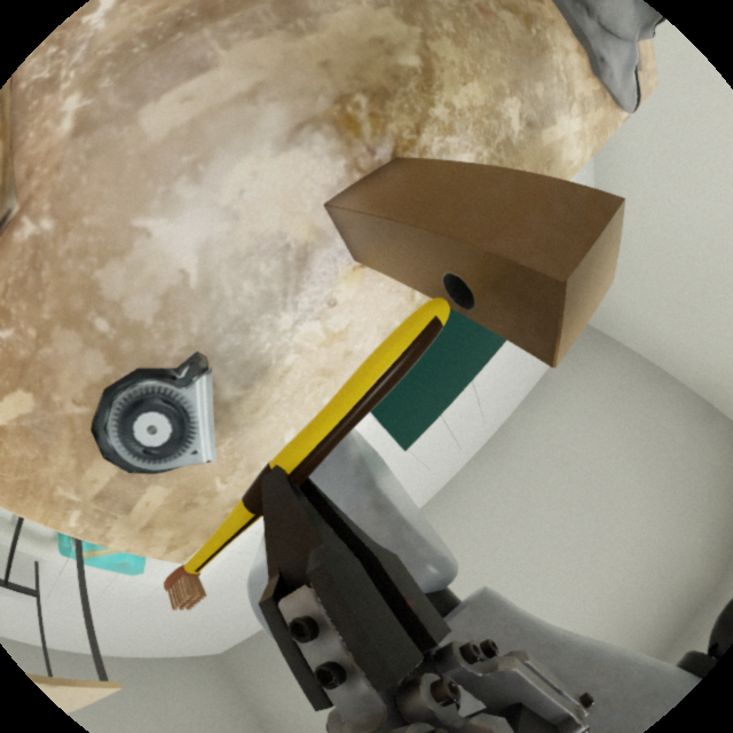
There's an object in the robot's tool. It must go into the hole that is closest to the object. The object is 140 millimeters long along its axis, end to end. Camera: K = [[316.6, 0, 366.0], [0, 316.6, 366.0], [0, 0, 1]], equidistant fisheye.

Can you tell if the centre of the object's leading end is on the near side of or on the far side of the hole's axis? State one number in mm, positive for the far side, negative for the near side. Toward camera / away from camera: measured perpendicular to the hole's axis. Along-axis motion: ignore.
-0.2
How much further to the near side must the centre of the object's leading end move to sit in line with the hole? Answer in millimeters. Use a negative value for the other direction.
-0.2
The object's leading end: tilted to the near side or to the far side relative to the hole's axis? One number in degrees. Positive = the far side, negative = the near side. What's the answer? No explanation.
-6
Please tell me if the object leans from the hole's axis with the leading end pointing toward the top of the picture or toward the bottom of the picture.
up
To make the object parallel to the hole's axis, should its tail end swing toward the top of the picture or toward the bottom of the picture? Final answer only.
up
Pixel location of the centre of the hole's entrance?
(458, 291)
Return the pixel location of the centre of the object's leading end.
(445, 302)
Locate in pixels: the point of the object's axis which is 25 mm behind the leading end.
(383, 369)
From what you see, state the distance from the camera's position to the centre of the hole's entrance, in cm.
9.1 cm
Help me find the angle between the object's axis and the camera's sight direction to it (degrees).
71
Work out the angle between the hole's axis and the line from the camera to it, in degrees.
62
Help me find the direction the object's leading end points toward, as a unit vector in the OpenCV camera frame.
[0.68, -0.73, 0.01]
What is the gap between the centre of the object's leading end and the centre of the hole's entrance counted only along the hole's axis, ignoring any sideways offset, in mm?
5.4
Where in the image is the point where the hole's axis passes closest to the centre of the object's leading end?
(446, 303)
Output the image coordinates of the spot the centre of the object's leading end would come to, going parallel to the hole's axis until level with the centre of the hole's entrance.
(458, 290)
